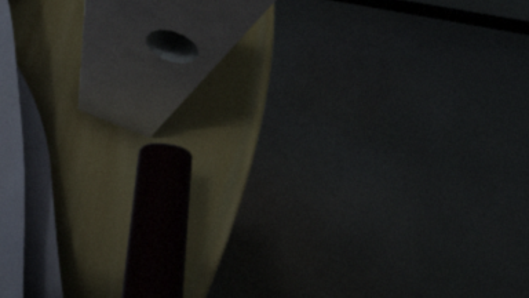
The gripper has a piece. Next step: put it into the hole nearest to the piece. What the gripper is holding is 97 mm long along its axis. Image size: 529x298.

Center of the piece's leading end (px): (166, 146)
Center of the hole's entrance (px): (171, 47)
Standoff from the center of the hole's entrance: 24.1 mm
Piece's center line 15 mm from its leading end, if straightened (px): (141, 225)
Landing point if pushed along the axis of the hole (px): (196, 45)
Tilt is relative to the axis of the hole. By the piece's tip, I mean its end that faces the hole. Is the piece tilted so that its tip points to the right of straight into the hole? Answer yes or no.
no
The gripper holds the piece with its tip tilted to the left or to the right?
The tip is tilted to the left.
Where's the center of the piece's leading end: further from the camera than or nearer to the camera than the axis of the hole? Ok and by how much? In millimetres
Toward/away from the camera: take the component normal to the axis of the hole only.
Nearer, 4.4 mm
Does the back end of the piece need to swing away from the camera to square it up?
No
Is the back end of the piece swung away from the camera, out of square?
Yes
